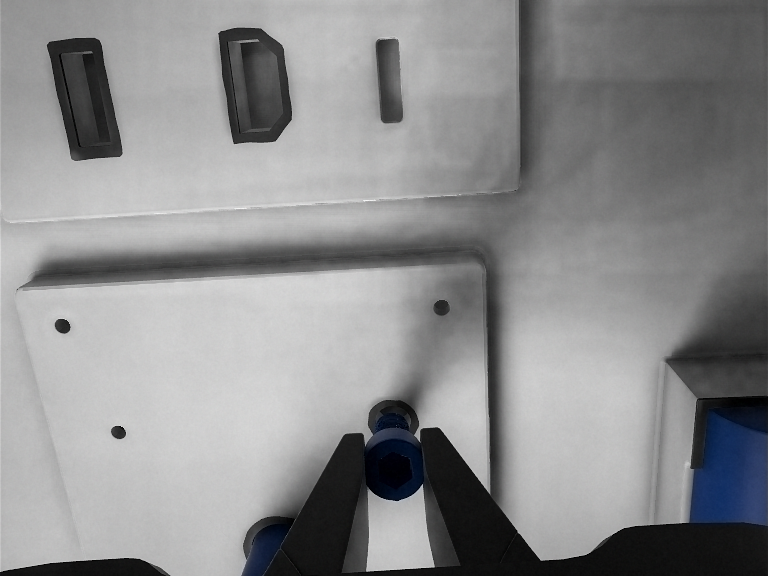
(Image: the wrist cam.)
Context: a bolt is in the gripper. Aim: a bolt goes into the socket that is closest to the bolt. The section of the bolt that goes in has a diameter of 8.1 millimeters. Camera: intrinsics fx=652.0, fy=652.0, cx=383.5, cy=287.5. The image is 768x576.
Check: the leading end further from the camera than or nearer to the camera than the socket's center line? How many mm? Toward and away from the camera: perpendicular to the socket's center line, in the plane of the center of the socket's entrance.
Further, 0.1 mm
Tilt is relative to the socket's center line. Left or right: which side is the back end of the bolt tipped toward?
Right
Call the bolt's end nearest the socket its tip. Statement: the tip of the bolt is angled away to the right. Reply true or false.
false
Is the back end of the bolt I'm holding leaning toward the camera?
Yes.
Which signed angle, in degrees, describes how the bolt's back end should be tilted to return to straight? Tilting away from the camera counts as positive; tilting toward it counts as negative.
+15°
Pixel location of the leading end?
[391, 428]
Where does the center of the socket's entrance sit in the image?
[393, 421]
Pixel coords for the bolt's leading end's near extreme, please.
[392, 411]
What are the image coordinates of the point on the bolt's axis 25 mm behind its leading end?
[393, 464]
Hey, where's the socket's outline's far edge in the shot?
[392, 437]
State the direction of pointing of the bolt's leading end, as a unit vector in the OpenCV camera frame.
[0.00, -0.08, 1.00]
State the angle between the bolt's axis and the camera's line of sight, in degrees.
17°
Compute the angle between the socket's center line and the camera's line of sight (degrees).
30°
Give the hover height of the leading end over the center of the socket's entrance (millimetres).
3.1 mm
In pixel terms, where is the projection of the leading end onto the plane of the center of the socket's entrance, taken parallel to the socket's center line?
[392, 422]
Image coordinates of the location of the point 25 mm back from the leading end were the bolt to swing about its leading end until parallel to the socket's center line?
[387, 493]
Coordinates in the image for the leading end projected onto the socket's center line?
[392, 428]
